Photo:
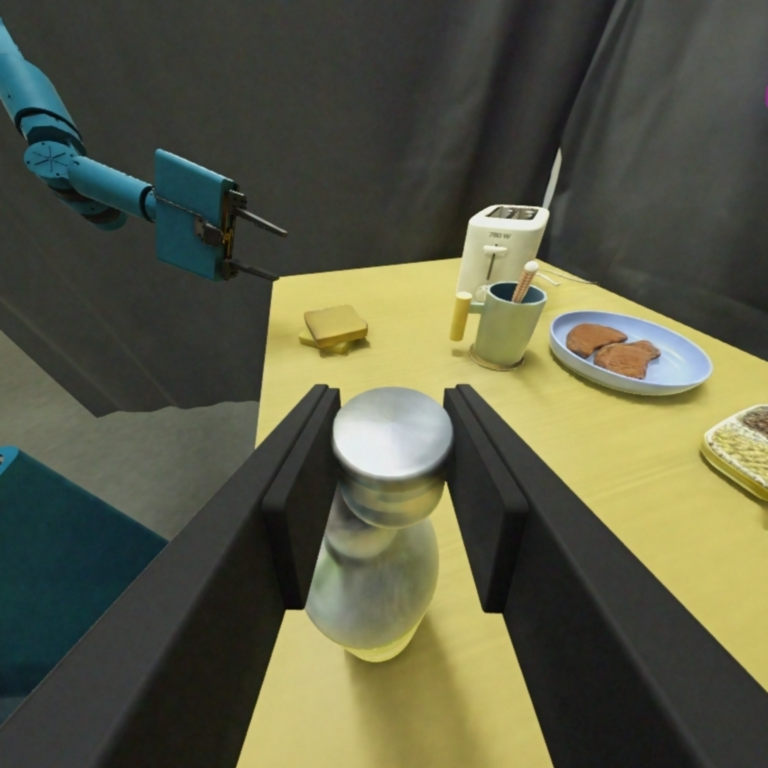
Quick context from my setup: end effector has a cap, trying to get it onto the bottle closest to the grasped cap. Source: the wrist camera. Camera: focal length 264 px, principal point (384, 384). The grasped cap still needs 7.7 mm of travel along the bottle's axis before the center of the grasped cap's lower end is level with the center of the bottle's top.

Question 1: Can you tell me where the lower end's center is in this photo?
(392, 477)
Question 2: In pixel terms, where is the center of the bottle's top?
(356, 486)
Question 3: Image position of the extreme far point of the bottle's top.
(355, 448)
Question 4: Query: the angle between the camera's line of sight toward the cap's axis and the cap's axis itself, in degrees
33°
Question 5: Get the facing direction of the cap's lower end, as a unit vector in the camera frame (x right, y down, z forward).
[0.02, 0.79, 0.61]
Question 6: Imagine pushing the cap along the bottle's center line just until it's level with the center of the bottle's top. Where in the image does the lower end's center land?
(391, 490)
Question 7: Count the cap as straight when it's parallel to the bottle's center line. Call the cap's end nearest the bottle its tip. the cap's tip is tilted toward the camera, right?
yes
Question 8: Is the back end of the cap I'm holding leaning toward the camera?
No.
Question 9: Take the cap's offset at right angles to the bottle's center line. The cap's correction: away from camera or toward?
Away from the camera.
